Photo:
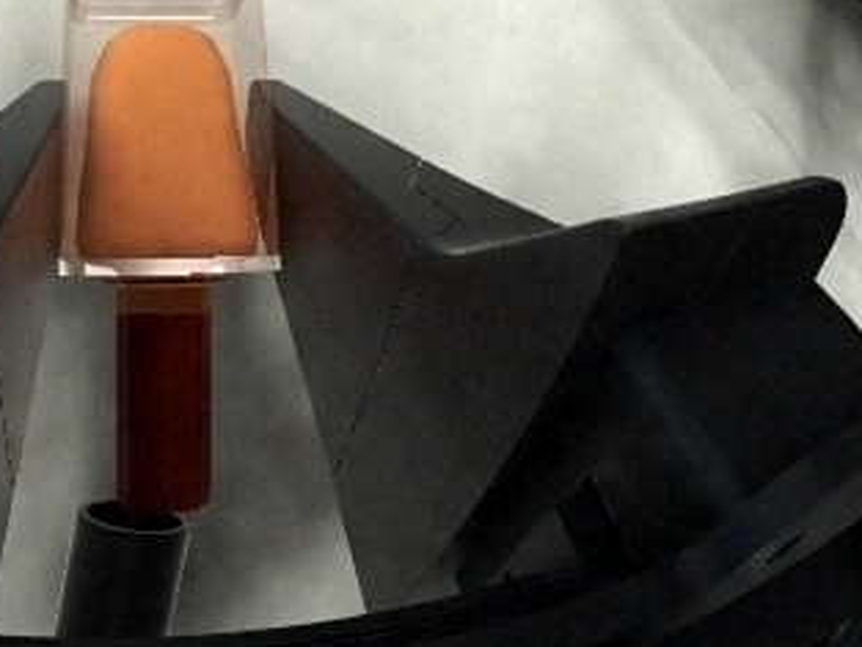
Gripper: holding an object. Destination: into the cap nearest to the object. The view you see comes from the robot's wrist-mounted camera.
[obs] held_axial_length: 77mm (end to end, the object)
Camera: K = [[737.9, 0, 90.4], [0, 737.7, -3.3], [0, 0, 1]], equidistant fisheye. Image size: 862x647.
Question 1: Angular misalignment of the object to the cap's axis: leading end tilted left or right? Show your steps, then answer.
Leading end at (163, 500)
50 mm back along its center line: (161, 150)
If it were straight, that would be at (215, 155)
The difference has a component of 54.1 px left
At about 7.04 px/mm, that's 54.1 / 7.04 = 7.7 mm
Its rear end leans asin(7.7 / 50) = 9° that way, so its leading end points right
So: Right
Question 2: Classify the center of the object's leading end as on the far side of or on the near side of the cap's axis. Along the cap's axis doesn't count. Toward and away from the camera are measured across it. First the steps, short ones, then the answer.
Leading end at (163, 500), cap at (133, 516)
Gap along the axis ≈ 5.0 mm
Pushed straight in, it lands at (157, 533)
Its miss has a component of 13.3 px to the near side
Scale that way ≈ 1.94 px/mm
Offset = 13.3 / 1.94 = 6.9 mm
So: Near side
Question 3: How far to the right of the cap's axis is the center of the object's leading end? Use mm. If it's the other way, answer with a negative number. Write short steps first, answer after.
Leading end at (163, 500), cap at (133, 516)
Gap along the axis ≈ 5.0 mm
Pushed straight in, it lands at (157, 533)
Its miss has a component of 26.2 px right
Scale that way ≈ 7.11 px/mm
Offset = 26.2 / 7.11 = 3.7 mm
So: 3.7
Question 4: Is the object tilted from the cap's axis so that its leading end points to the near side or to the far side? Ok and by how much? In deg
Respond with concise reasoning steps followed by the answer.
If it were straight, the object would be seen about 75° from end-on
It's seen about 73° from end-on
Its rear end leans 75 - 73 = 2° to the near side, so its leading end points to the far side
So: 2 degrees to the far side
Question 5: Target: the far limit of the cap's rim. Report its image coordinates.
(136, 504)
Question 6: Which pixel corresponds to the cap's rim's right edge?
(182, 523)
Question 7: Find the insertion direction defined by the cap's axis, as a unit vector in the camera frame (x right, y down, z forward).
[-0.16, 0.91, -0.39]
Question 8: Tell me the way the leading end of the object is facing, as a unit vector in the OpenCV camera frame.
[0.00, 0.93, -0.37]
